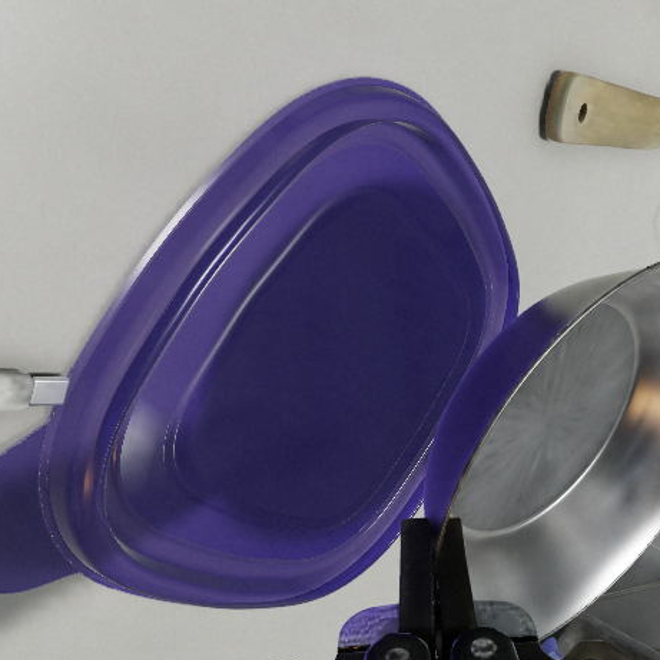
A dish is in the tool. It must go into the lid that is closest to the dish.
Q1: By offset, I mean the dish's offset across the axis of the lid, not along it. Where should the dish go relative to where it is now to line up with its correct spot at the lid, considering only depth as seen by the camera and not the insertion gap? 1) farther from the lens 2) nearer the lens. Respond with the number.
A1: 2
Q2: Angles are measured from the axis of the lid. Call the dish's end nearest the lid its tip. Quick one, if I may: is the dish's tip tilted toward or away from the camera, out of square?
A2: Away
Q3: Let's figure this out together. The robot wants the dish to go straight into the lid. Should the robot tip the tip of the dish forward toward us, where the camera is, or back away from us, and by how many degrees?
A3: Forward toward us, 10 degrees.
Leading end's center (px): (544, 419)
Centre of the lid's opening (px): (375, 389)
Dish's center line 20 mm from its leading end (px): (592, 454)
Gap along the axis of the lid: 54.5 mm
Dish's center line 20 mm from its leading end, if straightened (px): (600, 448)
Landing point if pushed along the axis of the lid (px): (417, 354)
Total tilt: 13°
